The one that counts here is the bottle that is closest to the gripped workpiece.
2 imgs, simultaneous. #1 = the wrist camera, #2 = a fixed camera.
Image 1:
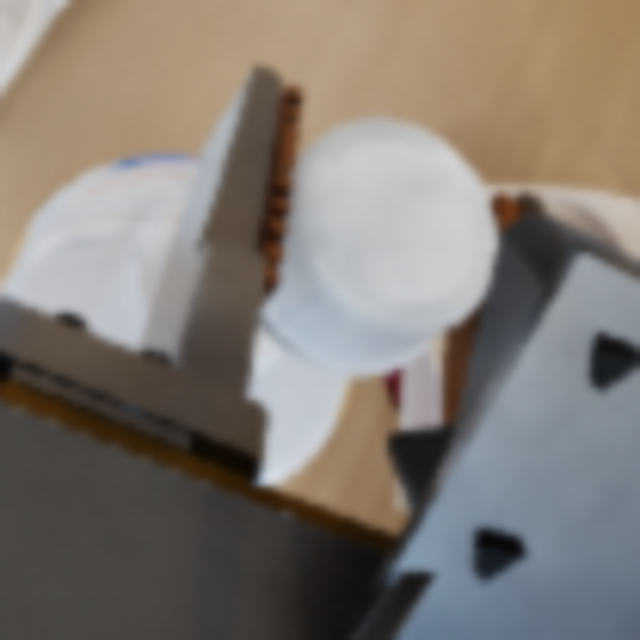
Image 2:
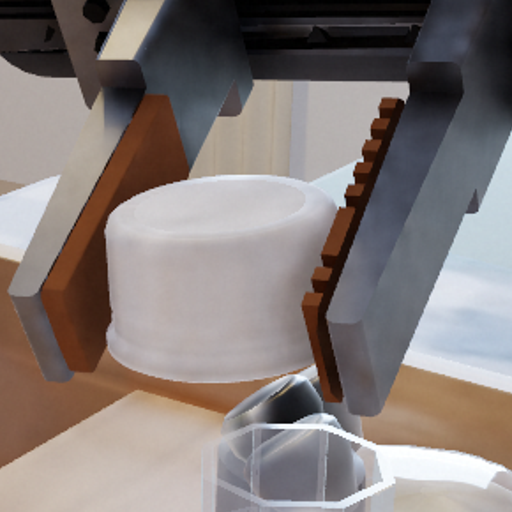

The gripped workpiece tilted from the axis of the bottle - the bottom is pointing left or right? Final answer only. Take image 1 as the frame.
left
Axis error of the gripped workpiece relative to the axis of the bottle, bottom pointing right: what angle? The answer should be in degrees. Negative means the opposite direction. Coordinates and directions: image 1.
-6
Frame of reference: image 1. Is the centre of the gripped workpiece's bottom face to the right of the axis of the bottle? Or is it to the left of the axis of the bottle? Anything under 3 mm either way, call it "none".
right
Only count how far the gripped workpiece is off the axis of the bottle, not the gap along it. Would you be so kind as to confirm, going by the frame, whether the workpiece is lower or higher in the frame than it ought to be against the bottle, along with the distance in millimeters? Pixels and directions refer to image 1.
Lower, 5.0 mm
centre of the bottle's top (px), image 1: (245, 255)
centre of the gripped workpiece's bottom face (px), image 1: (341, 264)
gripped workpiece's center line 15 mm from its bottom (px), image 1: (395, 226)
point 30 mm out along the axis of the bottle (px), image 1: (314, 176)
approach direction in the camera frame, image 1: [-0.31, 0.29, 0.91]
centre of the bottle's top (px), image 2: (296, 463)
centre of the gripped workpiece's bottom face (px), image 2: (230, 336)
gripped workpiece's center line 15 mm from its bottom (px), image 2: (220, 220)
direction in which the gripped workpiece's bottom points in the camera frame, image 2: [0.12, 0.93, 0.36]
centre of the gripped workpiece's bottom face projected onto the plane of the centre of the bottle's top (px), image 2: (226, 441)
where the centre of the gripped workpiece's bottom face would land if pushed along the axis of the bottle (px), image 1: (307, 296)
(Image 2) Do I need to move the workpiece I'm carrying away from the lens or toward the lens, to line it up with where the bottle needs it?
I need to move it toward the lens.
